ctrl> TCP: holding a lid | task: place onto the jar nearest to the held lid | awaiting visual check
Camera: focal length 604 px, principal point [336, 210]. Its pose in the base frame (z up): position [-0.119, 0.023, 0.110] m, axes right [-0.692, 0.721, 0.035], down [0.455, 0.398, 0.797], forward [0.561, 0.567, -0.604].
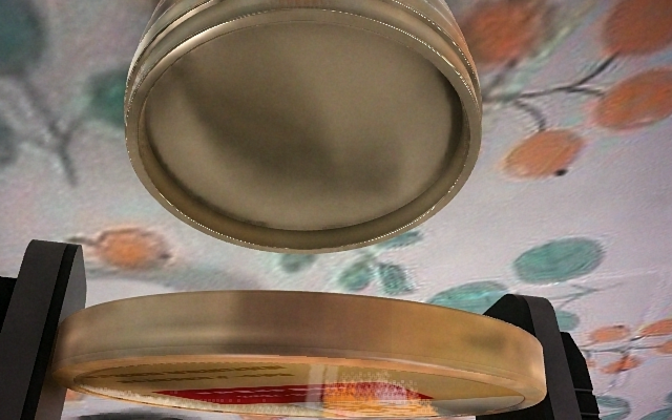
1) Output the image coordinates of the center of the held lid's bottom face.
[304, 352]

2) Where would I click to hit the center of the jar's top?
[306, 160]

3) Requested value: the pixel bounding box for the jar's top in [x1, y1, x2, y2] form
[123, 10, 483, 254]

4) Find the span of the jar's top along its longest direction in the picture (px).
360 px

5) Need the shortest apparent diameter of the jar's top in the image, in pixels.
244 px

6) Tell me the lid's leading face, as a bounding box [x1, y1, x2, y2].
[61, 289, 542, 384]

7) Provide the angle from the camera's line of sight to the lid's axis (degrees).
80°

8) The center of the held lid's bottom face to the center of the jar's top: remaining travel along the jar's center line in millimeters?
42 mm

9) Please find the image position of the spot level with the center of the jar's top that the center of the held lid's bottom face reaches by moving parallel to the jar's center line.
[303, 162]

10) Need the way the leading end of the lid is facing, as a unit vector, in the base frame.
[-0.22, -0.11, -0.97]

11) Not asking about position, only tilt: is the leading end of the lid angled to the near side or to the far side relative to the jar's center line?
near side

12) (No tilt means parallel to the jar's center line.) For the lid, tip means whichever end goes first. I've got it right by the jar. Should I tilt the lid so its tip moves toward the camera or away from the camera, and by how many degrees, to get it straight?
Tip away from the camera, 14°

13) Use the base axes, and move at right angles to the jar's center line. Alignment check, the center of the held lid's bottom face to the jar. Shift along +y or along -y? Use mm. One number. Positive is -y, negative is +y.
0

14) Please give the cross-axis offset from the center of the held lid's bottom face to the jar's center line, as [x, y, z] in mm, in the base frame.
[-0.8, 0.0, 0.0]

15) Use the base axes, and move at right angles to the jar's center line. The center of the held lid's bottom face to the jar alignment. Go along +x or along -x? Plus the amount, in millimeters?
-x, 1 mm

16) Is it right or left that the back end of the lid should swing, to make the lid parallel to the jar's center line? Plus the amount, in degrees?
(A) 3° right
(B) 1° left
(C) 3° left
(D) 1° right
A

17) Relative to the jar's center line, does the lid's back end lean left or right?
left

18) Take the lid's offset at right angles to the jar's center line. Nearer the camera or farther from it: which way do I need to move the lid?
Nearer the camera.
